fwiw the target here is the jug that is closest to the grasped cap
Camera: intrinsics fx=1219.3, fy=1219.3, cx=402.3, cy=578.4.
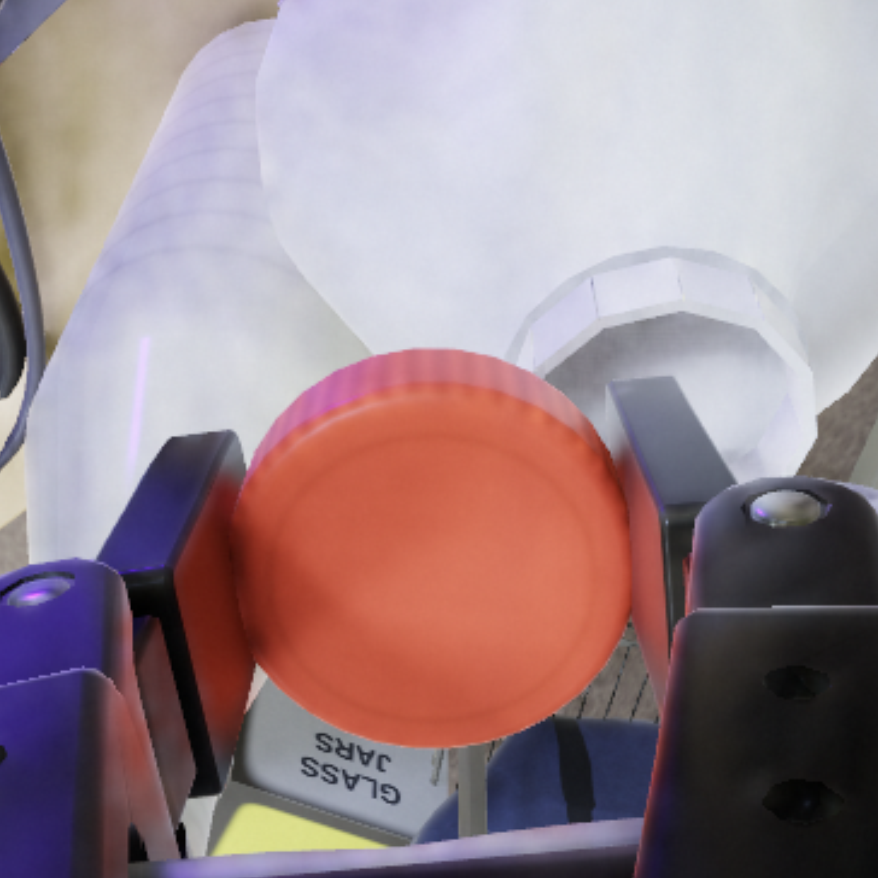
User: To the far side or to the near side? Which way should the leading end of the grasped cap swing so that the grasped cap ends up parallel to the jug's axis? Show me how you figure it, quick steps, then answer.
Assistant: If it were straight, the grasped cap would be seen about 40° from end-on
It's seen about 26° from end-on
Its tail end leans 40 - 26 = 14° to the near side, so its leading end points to the far side
Answer: near side
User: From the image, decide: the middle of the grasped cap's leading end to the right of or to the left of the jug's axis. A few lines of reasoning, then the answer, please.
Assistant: Leading end at (431, 527), jug at (661, 435)
Gap along the axis ≈ 15.2 mm
Pushed straight on, it lands at (432, 441)
Its miss has a component of 228.7 px left
Scale that way ≈ 8.9 px/mm
Offset = 228.7 / 8.9 = 25.7 mm
Answer: left
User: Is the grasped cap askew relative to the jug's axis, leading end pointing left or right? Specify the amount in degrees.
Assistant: left, 3°
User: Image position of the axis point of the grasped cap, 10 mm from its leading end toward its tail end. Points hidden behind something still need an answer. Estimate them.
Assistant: (431, 572)
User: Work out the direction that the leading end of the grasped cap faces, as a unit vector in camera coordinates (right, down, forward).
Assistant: [0.02, -0.48, 0.88]
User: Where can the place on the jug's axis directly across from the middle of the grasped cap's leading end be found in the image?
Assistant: (681, 521)
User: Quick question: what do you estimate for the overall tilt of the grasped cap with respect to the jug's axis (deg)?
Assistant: 13°
